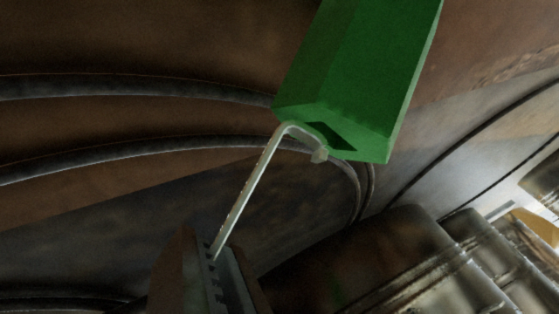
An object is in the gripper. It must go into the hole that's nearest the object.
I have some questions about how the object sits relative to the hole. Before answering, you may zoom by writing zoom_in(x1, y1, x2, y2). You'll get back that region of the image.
zoom_in(170, 60, 400, 290)
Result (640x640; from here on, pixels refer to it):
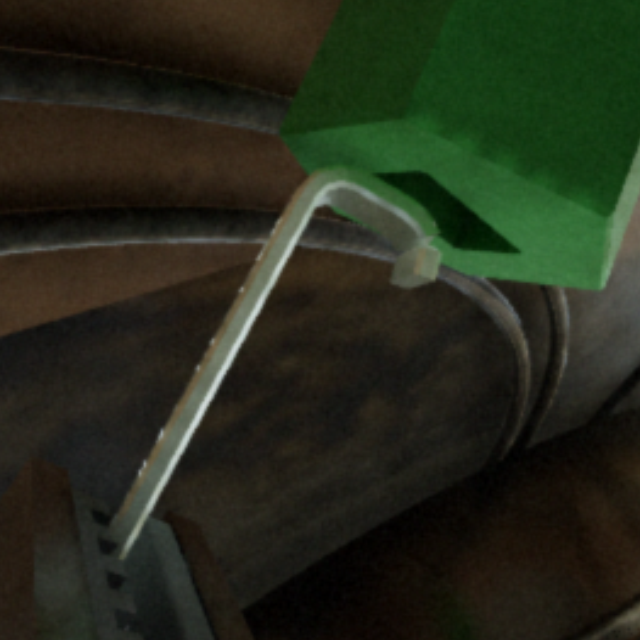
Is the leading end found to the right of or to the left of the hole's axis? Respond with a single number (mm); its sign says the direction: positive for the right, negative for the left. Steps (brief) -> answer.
Leading end at [380, 195], hole at [441, 214]
Gap along the axis ≈ 0.9 mm
Pushed straight in, it lands at [384, 187]
Its miss has a component of 63.6 px to the left
Scale that way ≈ 10.18 px/mm
Offset = 63.6 / 10.18 = 6.2 mm
=> -6.2
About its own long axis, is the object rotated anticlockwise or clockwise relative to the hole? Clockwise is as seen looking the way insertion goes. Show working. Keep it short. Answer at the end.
Across its leading end, its midline runs from [327, 164] to [433, 225]
Matched to the hole, that would run from [339, 159] to [418, 227]
So it's rolled about 27° anticlockwise
=> Anticlockwise
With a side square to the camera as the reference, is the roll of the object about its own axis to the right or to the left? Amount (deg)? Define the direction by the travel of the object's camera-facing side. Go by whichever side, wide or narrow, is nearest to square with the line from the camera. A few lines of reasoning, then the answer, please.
Across its leading end, its midline runs from [327, 164] to [433, 225]
Square to the camera, that would run from [325, 166] to [436, 223]
So it's rolled about 8° to the right
=> Right, 8°
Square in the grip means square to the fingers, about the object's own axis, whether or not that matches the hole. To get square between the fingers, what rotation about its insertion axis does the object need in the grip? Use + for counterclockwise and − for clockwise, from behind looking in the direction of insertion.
-24°
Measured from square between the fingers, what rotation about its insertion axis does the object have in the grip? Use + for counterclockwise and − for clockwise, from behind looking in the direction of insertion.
24°
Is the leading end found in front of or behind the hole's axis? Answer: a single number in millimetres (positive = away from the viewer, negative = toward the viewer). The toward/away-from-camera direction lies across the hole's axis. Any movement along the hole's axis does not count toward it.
-1.0
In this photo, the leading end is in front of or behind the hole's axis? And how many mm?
In front, 1.0 mm
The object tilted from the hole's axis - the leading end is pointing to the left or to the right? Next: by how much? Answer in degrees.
Right, 3°
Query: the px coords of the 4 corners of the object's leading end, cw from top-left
[336, 151], [449, 217], [419, 233], [318, 175]
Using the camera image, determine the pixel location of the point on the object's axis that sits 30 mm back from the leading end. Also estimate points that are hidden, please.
[233, 476]
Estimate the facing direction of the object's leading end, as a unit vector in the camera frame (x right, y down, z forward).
[0.46, -0.87, 0.19]
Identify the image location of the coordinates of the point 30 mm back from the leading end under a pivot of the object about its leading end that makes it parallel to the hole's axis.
[250, 485]
